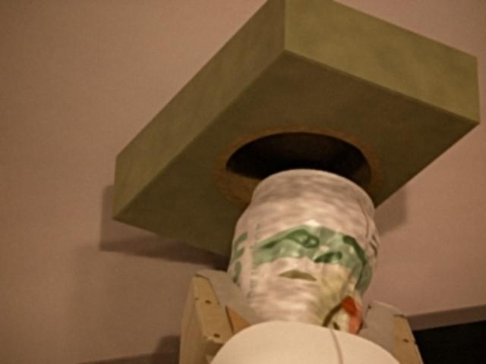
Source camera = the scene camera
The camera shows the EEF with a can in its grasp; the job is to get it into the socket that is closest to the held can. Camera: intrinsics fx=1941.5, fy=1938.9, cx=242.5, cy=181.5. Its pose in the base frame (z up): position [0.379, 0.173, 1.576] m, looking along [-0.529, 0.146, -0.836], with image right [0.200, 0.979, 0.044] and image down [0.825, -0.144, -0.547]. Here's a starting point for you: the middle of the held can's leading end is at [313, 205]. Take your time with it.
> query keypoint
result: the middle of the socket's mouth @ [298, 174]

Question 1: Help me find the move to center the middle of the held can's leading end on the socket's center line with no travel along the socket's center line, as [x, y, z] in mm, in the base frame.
[-1.6, -6.9, 8.7]
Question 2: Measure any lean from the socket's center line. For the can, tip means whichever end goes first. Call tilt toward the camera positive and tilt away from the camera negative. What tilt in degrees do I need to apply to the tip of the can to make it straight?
+3°
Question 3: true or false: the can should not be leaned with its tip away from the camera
true
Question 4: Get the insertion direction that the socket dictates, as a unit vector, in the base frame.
[-0.98, 0.22, 0.00]
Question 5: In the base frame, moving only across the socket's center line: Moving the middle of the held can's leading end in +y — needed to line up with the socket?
no
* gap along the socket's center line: 10.5 mm
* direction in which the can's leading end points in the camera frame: [0.14, -0.80, 0.58]
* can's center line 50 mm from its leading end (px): [299, 299]
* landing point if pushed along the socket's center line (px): [313, 185]
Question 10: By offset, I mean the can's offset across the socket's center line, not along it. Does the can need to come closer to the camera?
Yes.
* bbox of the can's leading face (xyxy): [252, 168, 374, 240]
